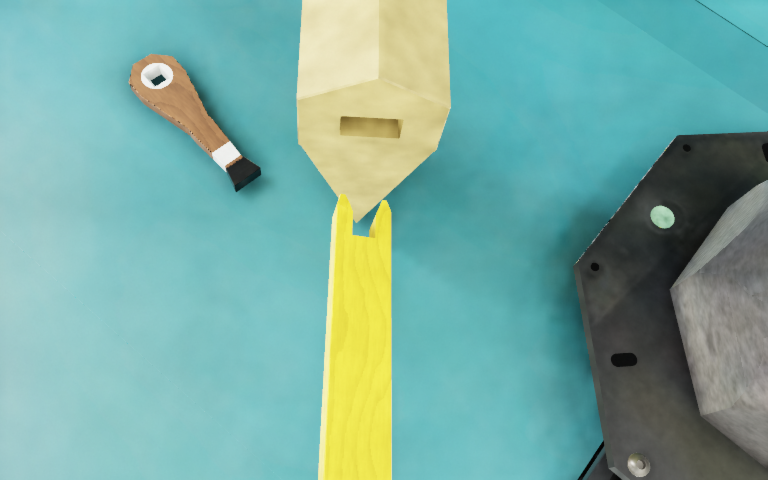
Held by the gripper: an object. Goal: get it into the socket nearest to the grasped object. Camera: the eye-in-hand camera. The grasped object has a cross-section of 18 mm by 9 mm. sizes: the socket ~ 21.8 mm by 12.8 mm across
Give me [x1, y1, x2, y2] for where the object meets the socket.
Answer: [160, 40, 560, 440]
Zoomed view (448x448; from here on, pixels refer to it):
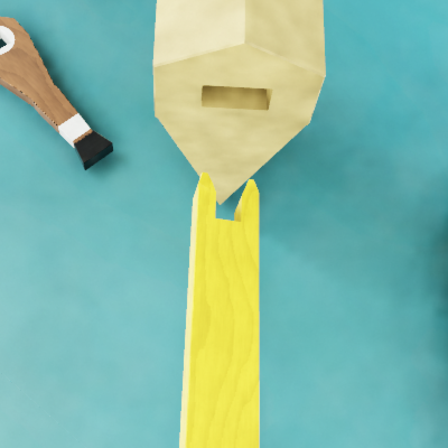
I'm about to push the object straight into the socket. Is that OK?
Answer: No. Tilt the object's back end 11 deg farther from the camera, pivoting on its leading end. Turn it 8 deg counterclockwise, as seen from its back end. Shift the object 0.27 cm right and 0.23 cm farther from the camera. Then push it straight in.
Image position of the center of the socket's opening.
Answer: [236, 98]
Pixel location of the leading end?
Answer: [226, 181]
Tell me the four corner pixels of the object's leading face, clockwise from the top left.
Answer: [201, 170], [255, 178], [249, 192], [196, 184]
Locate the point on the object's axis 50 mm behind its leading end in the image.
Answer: [221, 335]
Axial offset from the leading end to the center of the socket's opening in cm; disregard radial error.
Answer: 3.03 cm
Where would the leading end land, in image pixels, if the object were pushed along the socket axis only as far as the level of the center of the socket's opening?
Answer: [227, 94]
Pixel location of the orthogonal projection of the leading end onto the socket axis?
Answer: [235, 185]
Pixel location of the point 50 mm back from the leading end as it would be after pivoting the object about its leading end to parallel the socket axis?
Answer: [223, 347]
